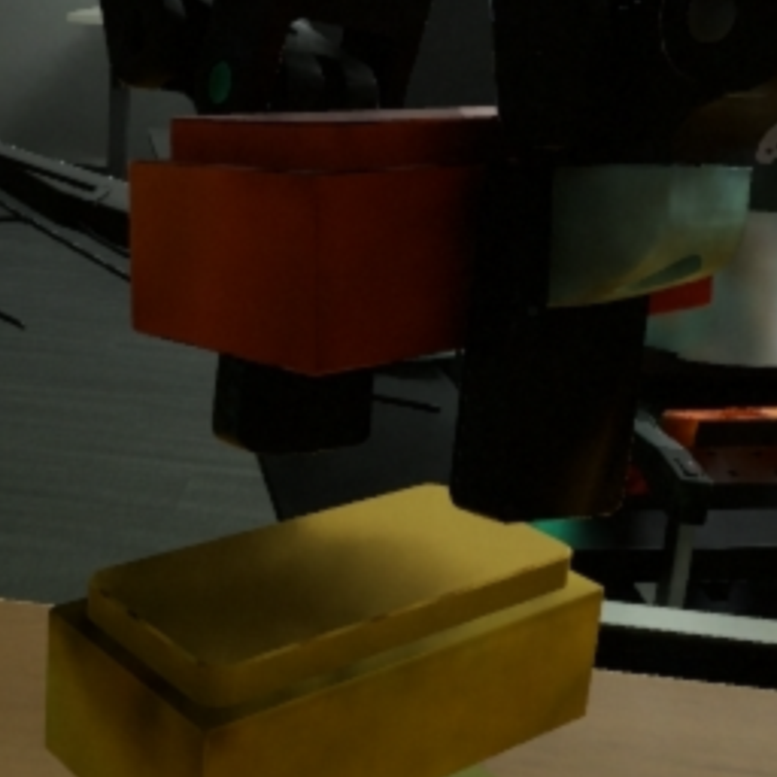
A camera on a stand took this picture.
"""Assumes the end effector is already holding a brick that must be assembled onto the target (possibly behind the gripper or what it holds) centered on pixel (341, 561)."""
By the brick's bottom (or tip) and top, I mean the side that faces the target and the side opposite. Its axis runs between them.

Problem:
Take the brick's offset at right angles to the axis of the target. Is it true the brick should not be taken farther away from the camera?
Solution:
Yes
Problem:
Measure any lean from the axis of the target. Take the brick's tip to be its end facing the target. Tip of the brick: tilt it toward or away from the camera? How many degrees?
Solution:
Away, 5.4°
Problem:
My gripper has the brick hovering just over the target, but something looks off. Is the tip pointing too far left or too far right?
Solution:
Too far right.
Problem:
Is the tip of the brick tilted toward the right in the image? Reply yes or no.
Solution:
yes
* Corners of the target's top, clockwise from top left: (74, 572), (436, 478), (585, 550), (210, 674)
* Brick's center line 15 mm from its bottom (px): (435, 189)
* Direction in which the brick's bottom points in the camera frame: [0.01, 0.98, 0.18]
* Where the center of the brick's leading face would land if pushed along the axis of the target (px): (409, 562)
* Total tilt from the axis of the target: 7.2°
